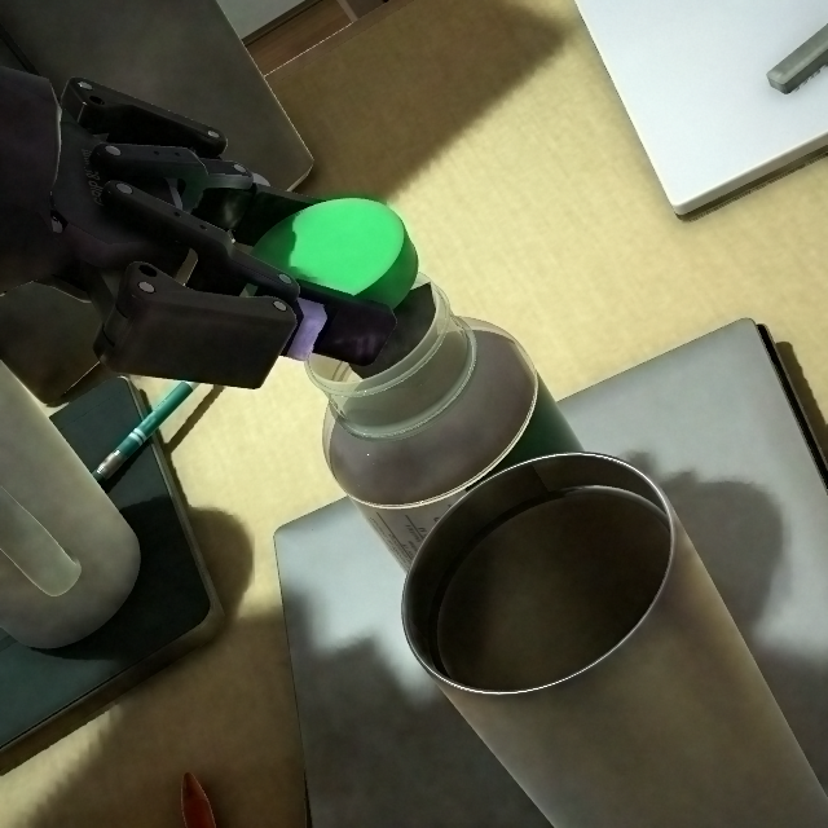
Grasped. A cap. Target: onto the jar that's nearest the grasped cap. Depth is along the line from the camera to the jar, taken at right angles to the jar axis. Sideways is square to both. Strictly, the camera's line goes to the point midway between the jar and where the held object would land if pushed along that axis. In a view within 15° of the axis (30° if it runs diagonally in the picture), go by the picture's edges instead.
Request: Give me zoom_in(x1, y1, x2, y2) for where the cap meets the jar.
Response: zoom_in(190, 120, 530, 460)
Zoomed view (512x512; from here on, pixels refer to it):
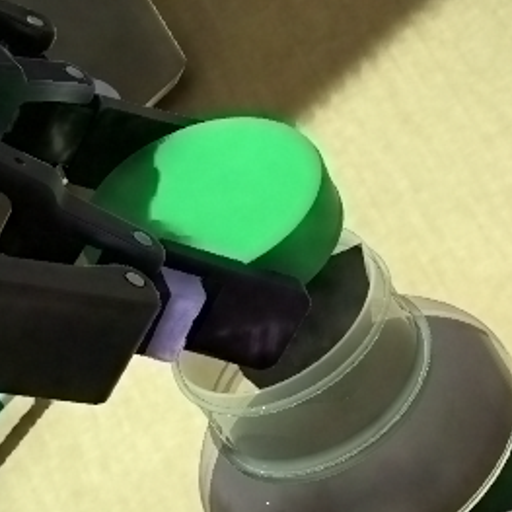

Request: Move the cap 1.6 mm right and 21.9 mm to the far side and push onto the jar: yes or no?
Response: No. That move goes the wrong way. Tilt the cap's upper end 9 deg left, pivoting on its lower end. Move the cap 1.6 mm right and 21.9 mm to the near side. Then guide it straight on.
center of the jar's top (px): (270, 308)
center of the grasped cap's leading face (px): (218, 243)
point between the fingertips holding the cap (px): (268, 256)
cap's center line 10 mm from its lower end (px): (205, 210)
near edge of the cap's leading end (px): (264, 312)
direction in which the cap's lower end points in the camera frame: [0.28, 0.70, 0.66]
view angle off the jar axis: 52 deg
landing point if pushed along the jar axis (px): (231, 263)
